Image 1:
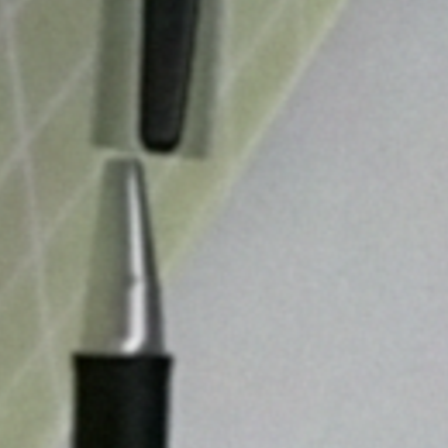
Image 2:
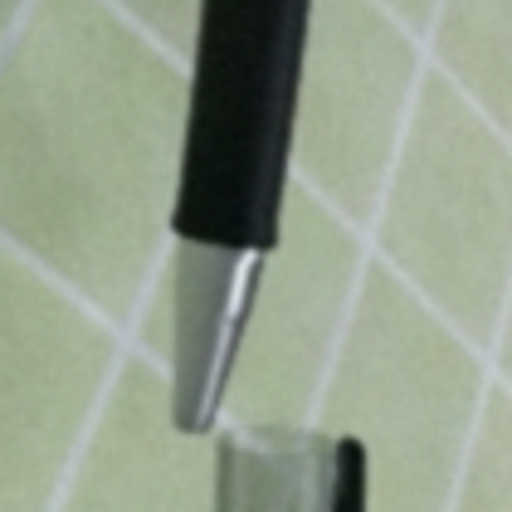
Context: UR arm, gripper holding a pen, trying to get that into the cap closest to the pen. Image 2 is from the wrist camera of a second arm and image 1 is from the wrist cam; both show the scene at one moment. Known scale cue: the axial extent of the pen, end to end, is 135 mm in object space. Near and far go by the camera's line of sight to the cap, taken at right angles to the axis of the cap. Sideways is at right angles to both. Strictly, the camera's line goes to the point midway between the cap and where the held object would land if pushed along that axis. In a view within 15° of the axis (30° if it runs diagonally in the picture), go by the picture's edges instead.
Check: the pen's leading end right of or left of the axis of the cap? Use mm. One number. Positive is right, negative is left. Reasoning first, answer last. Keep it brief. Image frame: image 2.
Leading end at (190, 429), cap at (276, 439)
Gap along the axis ≈ 0.7 mm
Pushed straight in, it lands at (189, 438)
Its miss has a component of 86.6 px left
Scale that way ≈ 12.39 px/mm
Offset = 86.6 / 12.39 = 7.0 mm
=> -7.0
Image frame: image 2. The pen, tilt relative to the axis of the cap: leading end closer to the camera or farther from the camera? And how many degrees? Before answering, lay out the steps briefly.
If it were straight, the pen would be seen about 77° from end-on
It's seen about 74° from end-on
Its rear end leans 77 - 74 = 3° closer to the camera, so its leading end points farther from the camera
=> Farther, 3°
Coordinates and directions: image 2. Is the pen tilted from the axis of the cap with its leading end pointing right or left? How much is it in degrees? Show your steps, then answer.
Leading end at (190, 429)
20 mm back along its center line: (232, 179)
If it were straight, that would be at (196, 174)
The difference has a component of 36.3 px right
At about 12.89 px/mm, that's 36.3 / 12.89 = 2.8 mm
Its rear end leans asin(2.8 / 20) = 8° that way, so its leading end points left
=> Left, 8°
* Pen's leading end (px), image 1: (123, 158)
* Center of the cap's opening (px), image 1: (149, 153)
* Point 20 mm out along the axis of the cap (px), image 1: (119, 414)
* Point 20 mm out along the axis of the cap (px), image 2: (285, 185)
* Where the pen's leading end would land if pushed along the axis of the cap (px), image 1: (124, 149)
